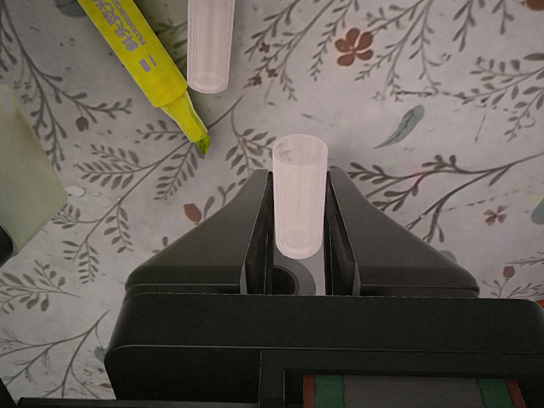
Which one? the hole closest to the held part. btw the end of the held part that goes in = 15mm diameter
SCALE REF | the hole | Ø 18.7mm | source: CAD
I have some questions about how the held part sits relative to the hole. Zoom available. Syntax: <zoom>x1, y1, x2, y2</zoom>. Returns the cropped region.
<zoom>150, 60, 390, 300</zoom>
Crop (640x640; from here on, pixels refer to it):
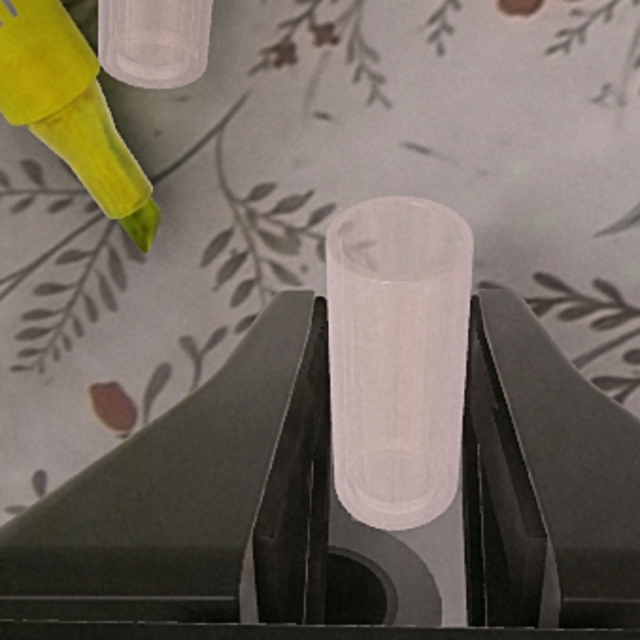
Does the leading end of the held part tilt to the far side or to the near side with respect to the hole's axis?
far side
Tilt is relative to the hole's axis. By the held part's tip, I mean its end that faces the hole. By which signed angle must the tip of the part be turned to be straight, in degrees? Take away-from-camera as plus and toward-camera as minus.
-3°
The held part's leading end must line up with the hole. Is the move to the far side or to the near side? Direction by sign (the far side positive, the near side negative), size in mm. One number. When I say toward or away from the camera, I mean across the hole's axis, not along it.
0.5
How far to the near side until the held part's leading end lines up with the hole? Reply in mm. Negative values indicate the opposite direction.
-0.5
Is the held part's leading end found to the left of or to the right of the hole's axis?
right
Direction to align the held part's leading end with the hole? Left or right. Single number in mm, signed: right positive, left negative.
-10.3
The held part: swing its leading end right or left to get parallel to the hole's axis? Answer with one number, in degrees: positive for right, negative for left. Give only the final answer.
0
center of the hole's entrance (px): (314, 603)
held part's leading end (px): (395, 485)
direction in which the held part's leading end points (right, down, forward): [0.02, 0.75, 0.67]
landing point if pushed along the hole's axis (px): (394, 605)
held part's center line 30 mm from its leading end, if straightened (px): (397, 278)
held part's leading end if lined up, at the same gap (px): (309, 483)
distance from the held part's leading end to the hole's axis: 10.3 mm
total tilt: 3 deg
